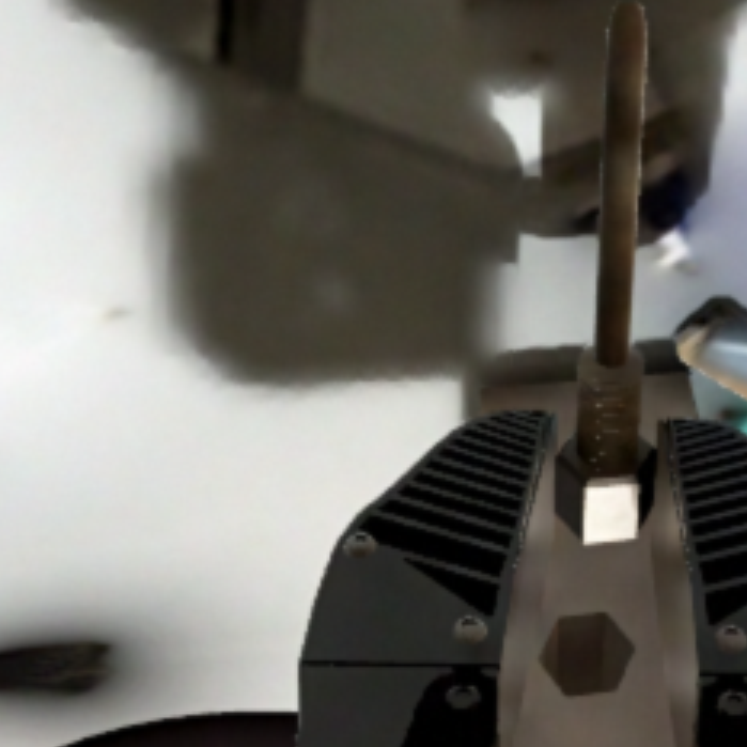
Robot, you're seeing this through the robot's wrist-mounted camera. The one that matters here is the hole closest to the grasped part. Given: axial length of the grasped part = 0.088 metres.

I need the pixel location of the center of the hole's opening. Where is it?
[586, 653]

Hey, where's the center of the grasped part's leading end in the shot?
[603, 512]

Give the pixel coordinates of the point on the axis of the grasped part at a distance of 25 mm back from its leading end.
[609, 388]

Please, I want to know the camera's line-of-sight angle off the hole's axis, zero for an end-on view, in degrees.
31

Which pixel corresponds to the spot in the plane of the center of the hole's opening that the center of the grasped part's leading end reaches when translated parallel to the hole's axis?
[596, 636]

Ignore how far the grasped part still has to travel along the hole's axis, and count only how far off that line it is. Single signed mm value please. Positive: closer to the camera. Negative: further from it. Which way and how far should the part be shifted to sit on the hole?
3.3

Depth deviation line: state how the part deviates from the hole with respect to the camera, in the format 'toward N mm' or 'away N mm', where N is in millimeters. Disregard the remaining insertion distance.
away 3.3 mm

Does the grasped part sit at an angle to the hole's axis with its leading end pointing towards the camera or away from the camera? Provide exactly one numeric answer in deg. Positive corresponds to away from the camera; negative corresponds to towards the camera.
-9

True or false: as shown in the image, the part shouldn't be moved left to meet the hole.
False

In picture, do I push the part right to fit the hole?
No
